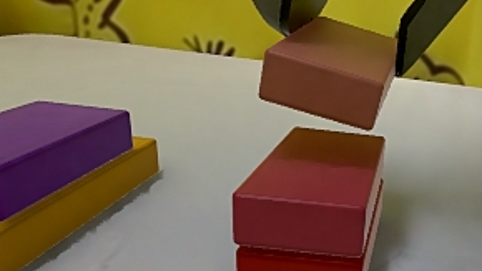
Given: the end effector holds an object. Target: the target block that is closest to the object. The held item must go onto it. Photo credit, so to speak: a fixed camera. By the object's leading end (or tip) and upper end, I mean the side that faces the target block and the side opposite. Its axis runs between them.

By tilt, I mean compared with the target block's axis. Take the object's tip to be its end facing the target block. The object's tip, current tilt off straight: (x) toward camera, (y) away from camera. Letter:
y

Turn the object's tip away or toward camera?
toward

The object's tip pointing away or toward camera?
away

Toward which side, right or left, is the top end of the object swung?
right

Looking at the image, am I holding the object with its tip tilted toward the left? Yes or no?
Yes

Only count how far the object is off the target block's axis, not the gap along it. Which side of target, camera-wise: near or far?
Far.

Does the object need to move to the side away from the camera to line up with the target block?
No

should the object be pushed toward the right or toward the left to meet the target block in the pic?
toward the left

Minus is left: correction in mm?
-3.0 mm
